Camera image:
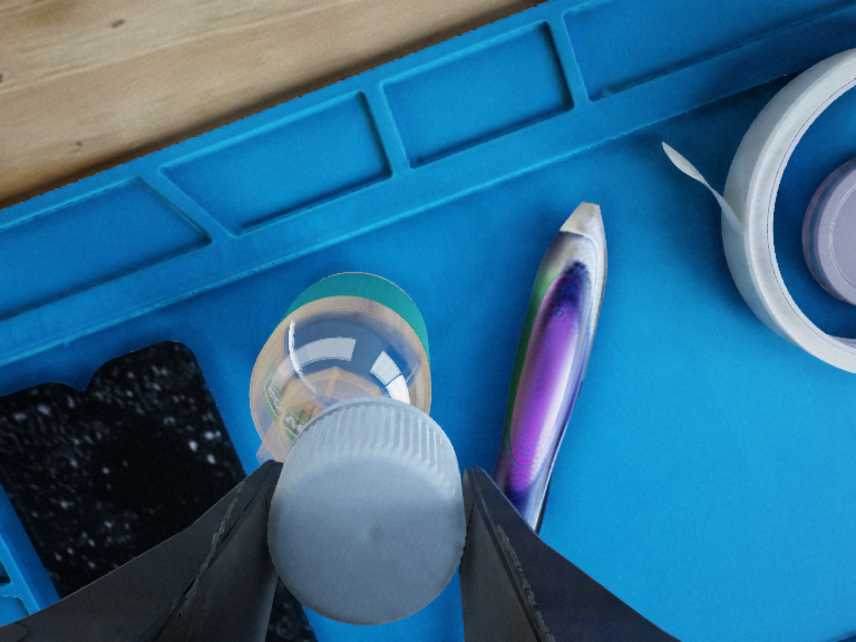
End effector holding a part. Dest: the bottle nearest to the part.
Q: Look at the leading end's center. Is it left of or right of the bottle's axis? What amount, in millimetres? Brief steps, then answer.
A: Leading end at (372, 479), bottle at (323, 459)
Gap along the axis ≈ 12.9 mm
Pushed straight on, it lands at (375, 452)
Its miss has a component of 49.4 px right
Scale that way ≈ 5.08 px/mm
Offset = 49.4 / 5.08 = 9.7 mm
So: right, 9.7 mm
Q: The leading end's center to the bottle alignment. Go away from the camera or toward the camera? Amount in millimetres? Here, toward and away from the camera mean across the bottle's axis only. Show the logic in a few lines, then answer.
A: Leading end at (372, 479), bottle at (323, 459)
Gap along the axis ≈ 12.9 mm
Pushed straight on, it lands at (375, 452)
Its miss has a component of 15.8 px toward the camera
Scale that way ≈ 4.76 px/mm
Offset = 15.8 / 4.76 = 3.3 mm
So: away, 3.3 mm
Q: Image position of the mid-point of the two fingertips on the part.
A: (372, 456)
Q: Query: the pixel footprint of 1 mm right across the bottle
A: 5.1
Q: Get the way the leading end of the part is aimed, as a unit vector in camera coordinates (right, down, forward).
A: [-0.02, -0.22, 0.98]
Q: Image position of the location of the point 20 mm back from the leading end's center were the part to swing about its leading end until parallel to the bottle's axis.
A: (366, 530)
